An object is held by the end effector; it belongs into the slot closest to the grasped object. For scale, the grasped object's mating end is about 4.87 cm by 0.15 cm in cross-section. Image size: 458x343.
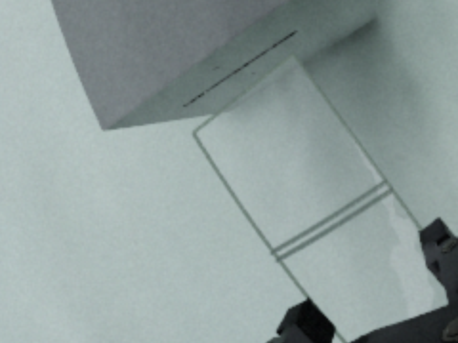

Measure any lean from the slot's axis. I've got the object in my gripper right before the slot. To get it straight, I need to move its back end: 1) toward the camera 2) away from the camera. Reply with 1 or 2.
2
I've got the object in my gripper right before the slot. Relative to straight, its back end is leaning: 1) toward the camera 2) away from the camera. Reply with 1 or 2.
1
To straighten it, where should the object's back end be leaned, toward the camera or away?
It should be leaned away from the camera.
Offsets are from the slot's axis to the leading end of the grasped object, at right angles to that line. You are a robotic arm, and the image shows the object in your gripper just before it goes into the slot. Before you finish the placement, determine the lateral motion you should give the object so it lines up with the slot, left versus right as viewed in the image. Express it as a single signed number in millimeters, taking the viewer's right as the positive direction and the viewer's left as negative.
+3.6 mm
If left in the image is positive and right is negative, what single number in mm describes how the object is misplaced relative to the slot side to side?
+3.6 mm
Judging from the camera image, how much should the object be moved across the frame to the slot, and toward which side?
3.6 mm toward the right
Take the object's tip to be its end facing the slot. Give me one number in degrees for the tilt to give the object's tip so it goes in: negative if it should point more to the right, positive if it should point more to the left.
-3°
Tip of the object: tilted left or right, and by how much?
Left by 3°
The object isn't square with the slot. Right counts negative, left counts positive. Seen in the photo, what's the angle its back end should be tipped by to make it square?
3°
